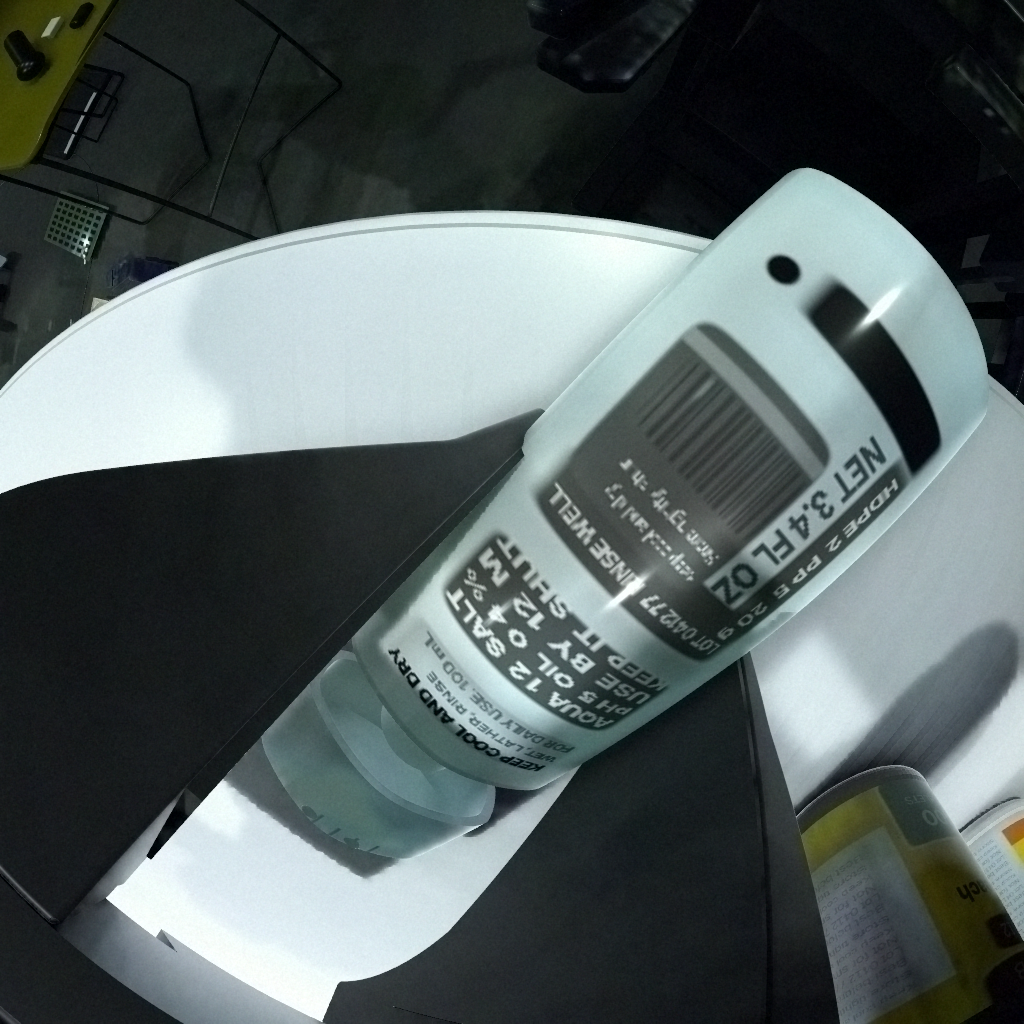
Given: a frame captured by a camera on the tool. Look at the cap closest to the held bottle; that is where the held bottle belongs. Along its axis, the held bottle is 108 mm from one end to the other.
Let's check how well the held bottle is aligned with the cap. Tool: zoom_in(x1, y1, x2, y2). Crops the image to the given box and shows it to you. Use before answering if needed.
zoom_in(250, 460, 710, 920)
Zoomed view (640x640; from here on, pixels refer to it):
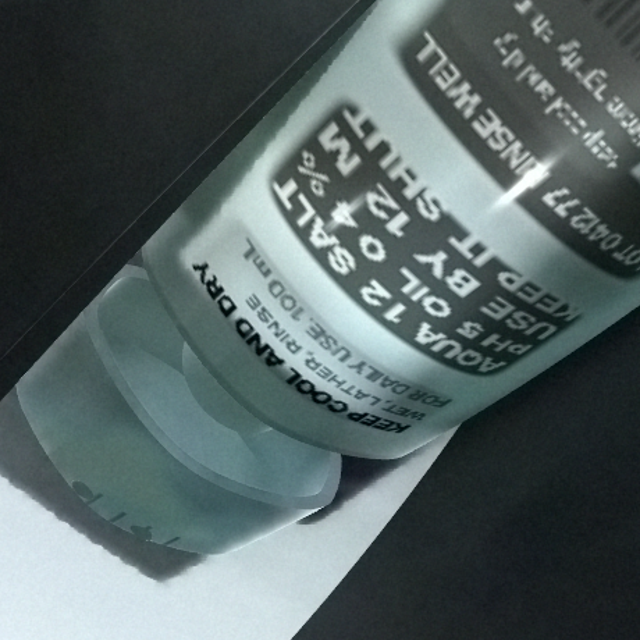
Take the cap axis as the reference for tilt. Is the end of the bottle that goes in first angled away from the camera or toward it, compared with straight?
away
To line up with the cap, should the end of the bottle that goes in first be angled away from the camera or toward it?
toward
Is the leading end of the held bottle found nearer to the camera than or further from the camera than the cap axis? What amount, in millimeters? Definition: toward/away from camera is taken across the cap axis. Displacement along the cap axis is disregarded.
Further, 2.4 mm
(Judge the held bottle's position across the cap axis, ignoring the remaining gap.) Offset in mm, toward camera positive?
-2.4 mm
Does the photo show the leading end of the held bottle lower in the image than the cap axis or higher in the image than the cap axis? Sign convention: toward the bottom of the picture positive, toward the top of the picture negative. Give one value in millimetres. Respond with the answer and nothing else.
-0.4
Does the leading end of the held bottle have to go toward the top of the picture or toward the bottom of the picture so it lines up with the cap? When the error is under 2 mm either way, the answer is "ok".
ok
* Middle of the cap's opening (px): (219, 390)
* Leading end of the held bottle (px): (236, 375)
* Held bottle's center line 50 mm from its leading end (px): (510, 156)
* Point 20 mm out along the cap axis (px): (316, 318)
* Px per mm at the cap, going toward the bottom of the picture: 7.3
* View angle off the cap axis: 49°
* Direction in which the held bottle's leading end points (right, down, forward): [-0.65, 0.66, 0.37]
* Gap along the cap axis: 2.2 mm
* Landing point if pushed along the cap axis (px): (227, 382)
